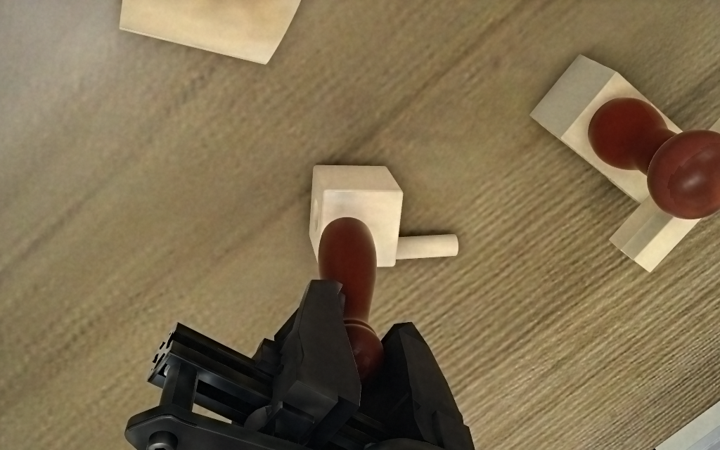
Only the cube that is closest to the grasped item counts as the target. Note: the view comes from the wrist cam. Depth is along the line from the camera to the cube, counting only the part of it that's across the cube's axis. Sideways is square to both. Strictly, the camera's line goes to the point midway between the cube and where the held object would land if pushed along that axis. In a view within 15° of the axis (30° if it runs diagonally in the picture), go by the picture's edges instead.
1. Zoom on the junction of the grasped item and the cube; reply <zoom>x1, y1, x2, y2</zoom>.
<zoom>210, 160, 480, 430</zoom>
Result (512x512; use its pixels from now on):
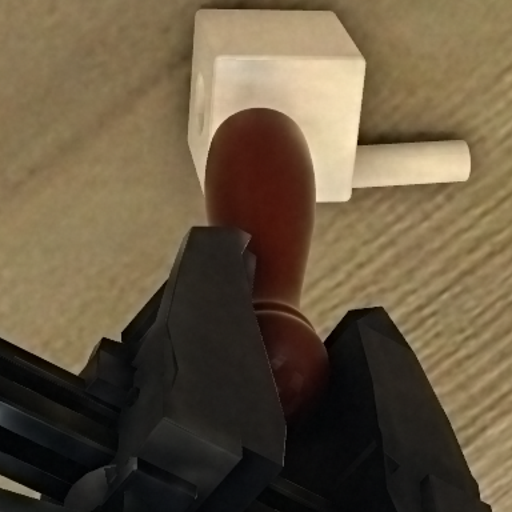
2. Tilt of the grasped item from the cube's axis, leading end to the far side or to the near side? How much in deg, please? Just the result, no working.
0.5 degrees to the near side
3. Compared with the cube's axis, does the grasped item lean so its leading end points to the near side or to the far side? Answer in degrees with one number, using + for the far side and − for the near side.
-0.5
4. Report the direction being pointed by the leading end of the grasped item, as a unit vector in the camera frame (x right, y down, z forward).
[-0.03, -0.48, 0.87]
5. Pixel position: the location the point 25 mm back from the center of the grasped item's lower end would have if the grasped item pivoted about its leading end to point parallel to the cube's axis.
[284, 213]
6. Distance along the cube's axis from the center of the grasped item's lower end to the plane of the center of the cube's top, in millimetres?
11.4 mm
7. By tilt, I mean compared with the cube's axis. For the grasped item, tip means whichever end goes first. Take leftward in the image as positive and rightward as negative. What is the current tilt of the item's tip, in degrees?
-9.7°
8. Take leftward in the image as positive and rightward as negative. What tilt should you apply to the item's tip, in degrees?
9.7°
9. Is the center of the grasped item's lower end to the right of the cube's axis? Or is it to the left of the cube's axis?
Left
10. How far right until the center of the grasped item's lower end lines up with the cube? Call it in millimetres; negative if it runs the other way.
5.6
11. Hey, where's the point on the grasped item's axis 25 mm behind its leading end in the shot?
[261, 224]
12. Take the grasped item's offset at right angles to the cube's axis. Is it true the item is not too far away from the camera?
Yes
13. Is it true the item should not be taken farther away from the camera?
No
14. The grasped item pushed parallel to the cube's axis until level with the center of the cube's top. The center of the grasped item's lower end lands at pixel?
[248, 121]
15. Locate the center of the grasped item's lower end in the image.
[258, 147]
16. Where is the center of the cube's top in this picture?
[286, 134]
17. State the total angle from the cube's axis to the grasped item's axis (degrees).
9.7
